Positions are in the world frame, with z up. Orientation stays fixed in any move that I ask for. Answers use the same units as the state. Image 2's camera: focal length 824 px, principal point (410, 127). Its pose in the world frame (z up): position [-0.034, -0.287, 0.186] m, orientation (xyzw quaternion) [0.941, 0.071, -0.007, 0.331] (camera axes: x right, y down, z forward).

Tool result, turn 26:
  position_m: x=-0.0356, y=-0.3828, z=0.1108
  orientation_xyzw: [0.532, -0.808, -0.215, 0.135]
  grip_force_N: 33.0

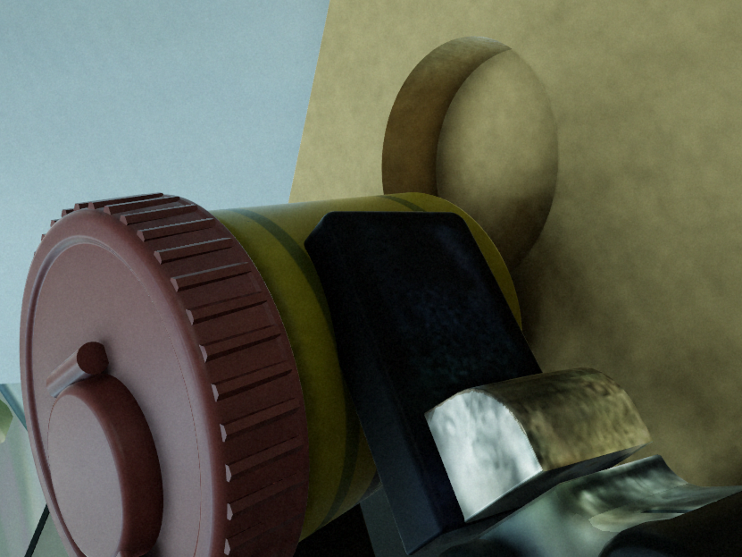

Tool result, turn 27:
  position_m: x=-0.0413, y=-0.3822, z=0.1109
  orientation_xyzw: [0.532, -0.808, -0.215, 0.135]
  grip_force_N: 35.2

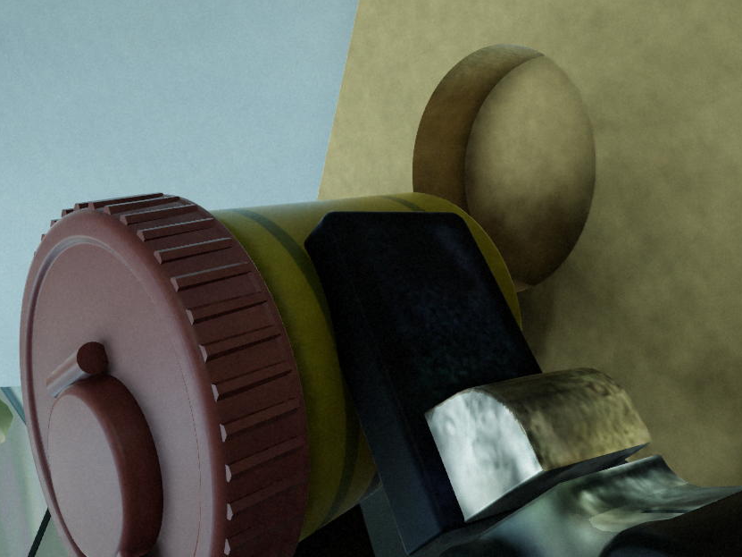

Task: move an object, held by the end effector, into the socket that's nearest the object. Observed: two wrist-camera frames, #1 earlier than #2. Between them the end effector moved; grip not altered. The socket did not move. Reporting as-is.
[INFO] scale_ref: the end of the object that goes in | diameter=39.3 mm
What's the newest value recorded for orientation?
[0.532, -0.808, -0.215, 0.135]
